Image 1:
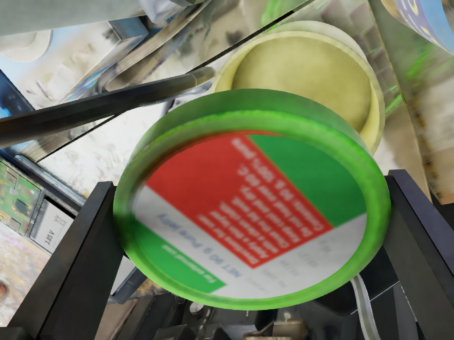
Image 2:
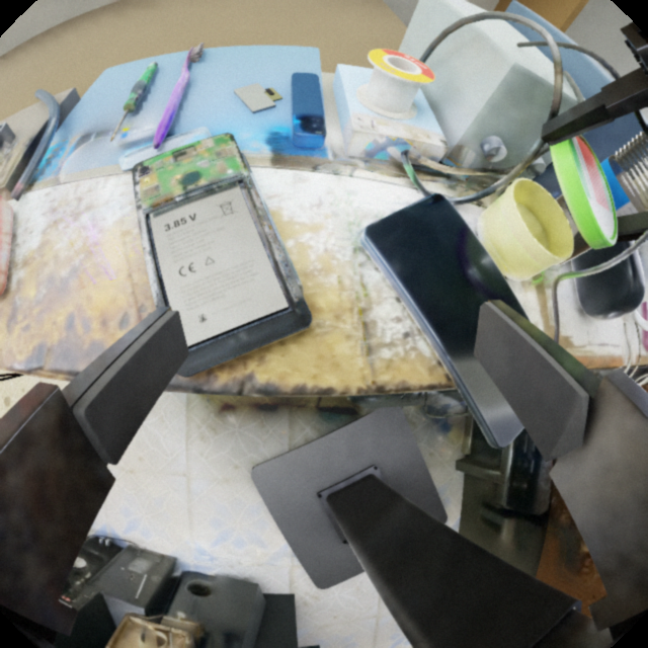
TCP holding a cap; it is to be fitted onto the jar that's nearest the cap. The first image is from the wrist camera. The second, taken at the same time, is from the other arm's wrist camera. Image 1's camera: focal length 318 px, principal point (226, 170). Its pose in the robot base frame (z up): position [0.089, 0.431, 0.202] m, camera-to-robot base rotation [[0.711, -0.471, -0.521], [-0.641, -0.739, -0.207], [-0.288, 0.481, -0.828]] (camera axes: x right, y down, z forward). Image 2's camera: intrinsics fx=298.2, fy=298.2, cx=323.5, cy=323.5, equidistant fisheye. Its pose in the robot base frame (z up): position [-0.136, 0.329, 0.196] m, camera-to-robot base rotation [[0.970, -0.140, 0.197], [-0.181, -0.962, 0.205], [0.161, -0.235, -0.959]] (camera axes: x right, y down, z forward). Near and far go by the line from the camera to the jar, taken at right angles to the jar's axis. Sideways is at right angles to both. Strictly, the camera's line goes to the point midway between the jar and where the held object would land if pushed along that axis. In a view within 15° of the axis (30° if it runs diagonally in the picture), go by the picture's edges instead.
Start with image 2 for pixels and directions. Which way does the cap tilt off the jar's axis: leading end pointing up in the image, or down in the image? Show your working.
Leading end at (580, 189)
10 mm back along its center line: (594, 185)
If it were straight, that would be at (592, 180)
The difference has a component of 4.9 px down in the image
At about 1.79 px/mm, that's 4.9 / 1.79 = 2.7 mm
Its tail end leans asin(2.7 / 10) = 16° that way, so its leading end points up in the image
Answer: Up
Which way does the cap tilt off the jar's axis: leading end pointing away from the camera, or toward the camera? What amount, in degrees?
2° toward
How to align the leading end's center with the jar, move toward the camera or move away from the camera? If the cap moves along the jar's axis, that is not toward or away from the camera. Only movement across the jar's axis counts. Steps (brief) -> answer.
Image 2: leading end at (580, 189), jar at (545, 216)
Image 1: leading end at (248, 205), jar at (288, 124)
Let g be the gap along the axis, d the offset away from image 2's camera, and s the offset downward in image 2
s ≈ -0.6 mm
In image 2 it looks 29.6 mm out along the axis: 0.88 g + 0.47 d = 29.6
In image 1 it looks 25.6 mm out along the axis: 0.38 g - 0.9 d + 0.22 s = 25.6
Solving: g = 39.9 mm, d = -11.7 mm
Answer: Away
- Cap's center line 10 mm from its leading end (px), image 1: (249, 231)
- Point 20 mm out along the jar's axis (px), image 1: (280, 147)
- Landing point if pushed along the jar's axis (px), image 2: (539, 220)
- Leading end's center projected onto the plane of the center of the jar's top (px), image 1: (271, 147)
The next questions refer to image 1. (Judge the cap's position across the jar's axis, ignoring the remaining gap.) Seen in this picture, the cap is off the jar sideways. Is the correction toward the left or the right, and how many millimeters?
Toward the right, 3.0 mm
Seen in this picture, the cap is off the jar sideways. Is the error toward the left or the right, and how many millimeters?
Toward the left, 3.0 mm
